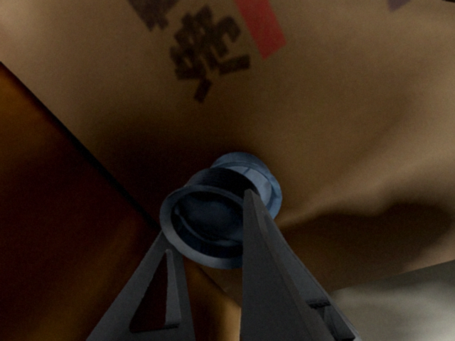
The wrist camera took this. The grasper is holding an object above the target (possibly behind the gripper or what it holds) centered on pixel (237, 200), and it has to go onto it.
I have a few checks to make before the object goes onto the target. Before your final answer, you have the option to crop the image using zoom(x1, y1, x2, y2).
zoom(120, 90, 320, 290)
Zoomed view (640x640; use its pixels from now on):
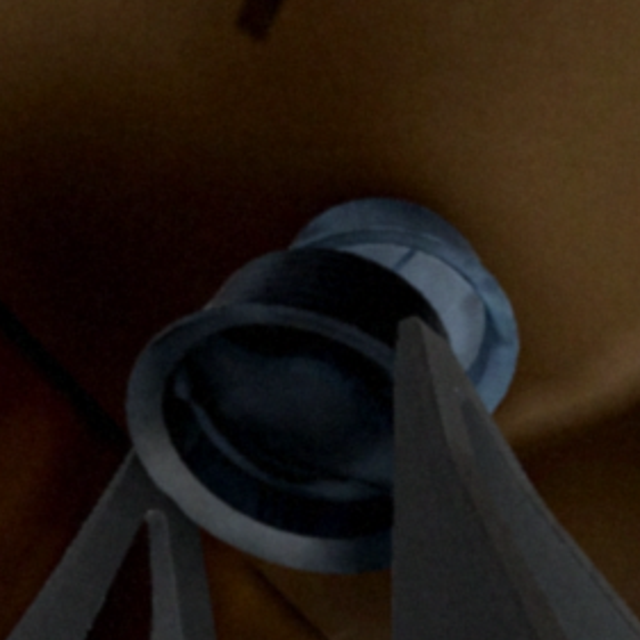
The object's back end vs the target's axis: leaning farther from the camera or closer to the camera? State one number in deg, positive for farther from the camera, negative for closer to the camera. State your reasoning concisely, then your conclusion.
Leading end at [329, 355]
30 mm back along its center line: [296, 437]
If it were straight, that would be at [313, 434]
The difference has a component of 6.6 px farther from the camera
At about 3.43 px/mm, that's 6.6 / 3.43 = 1.9 mm
Its back end leans asin(1.9 / 30) = 4° that way, so its leading end points closer to the camera
Answer: 4
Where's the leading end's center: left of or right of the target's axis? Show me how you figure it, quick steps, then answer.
Leading end at [329, 355], target at [377, 354]
Gap along the axis ≈ 5.2 mm
Pushed straight on, it lands at [332, 344]
Its miss has a component of 46.1 px left
Scale that way ≈ 3.62 px/mm
Offset = 46.1 / 3.62 = 12.7 mm
Answer: Left
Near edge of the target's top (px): [397, 227]
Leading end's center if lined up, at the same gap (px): [376, 365]
